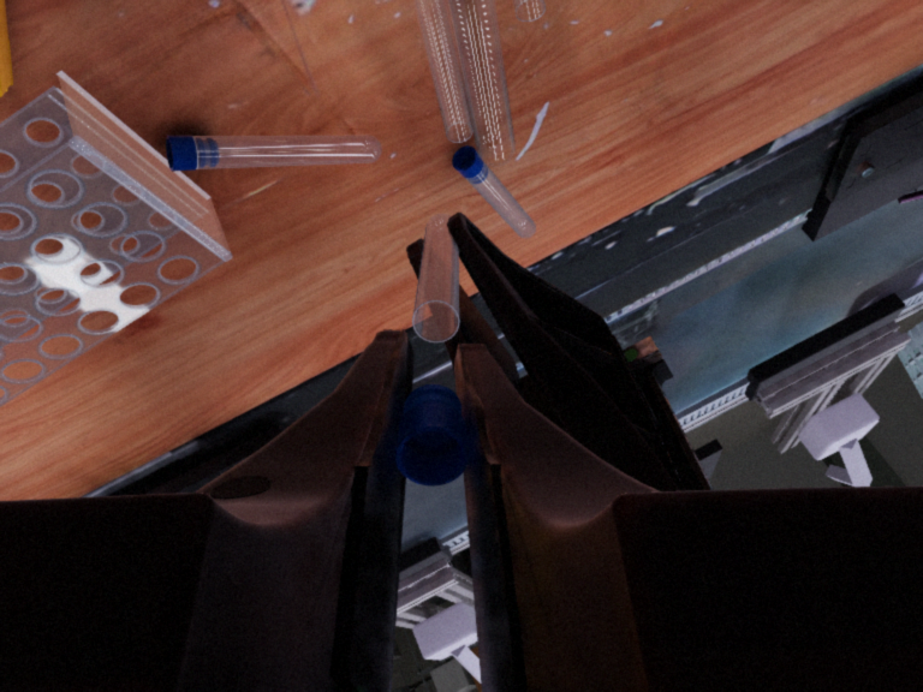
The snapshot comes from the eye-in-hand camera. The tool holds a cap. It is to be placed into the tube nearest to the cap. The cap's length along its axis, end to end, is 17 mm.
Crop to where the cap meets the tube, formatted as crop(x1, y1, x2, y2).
crop(290, 190, 630, 530)
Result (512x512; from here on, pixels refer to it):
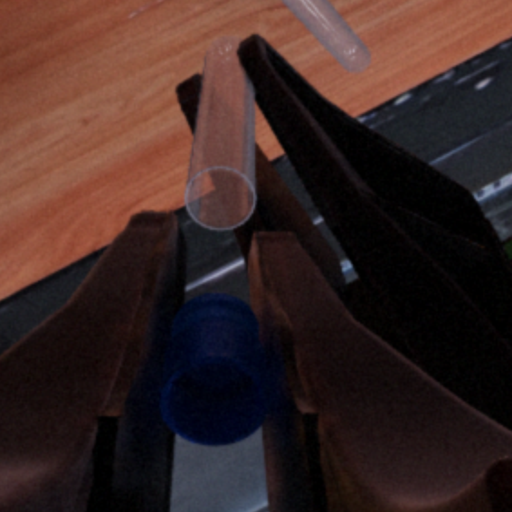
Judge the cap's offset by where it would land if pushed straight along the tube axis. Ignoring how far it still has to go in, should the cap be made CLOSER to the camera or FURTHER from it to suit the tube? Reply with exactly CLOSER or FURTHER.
FURTHER
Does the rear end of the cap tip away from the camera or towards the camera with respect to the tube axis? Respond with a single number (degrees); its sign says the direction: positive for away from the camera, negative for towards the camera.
0.1
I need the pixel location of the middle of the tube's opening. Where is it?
[220, 199]
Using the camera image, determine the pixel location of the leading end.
[215, 322]
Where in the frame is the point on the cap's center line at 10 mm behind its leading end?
[215, 368]
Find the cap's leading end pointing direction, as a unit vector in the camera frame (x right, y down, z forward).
[-0.03, -0.48, 0.88]
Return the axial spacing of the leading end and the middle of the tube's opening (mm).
45.5 mm
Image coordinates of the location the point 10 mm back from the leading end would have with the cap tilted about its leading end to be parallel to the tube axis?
[212, 368]
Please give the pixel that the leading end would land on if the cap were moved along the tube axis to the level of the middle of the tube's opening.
[224, 173]
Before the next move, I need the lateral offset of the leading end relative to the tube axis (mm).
4.9 mm
